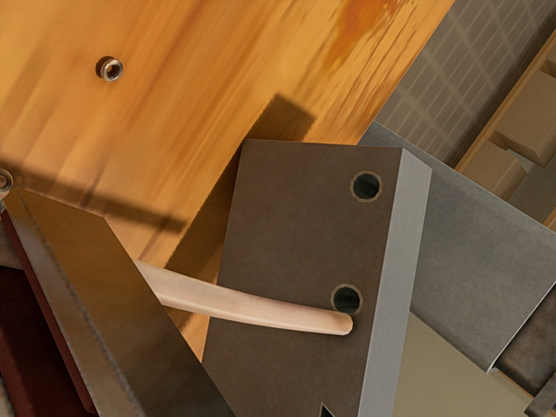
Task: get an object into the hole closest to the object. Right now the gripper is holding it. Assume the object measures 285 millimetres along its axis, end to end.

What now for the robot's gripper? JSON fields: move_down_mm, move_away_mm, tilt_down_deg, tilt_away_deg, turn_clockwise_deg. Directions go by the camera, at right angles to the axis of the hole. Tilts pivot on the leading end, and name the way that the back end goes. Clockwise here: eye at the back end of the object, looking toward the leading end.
{"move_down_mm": -9.2, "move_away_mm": 0.3, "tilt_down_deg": 3, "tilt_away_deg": 1, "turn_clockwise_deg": 0}

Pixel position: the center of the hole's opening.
(346, 300)

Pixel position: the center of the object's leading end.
(342, 323)

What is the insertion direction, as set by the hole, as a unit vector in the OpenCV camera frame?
[0.51, 0.16, 0.84]

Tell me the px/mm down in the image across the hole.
2.5

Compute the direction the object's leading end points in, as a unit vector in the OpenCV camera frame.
[0.50, 0.22, 0.84]

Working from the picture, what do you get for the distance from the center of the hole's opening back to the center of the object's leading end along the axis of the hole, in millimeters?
3.9 mm

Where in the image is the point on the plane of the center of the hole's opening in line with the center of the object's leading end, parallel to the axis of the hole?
(346, 323)

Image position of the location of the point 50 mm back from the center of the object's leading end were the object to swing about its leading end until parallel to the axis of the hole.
(277, 323)

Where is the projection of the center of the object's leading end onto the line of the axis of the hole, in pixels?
(342, 300)

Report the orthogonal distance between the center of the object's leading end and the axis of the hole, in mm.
9.2 mm
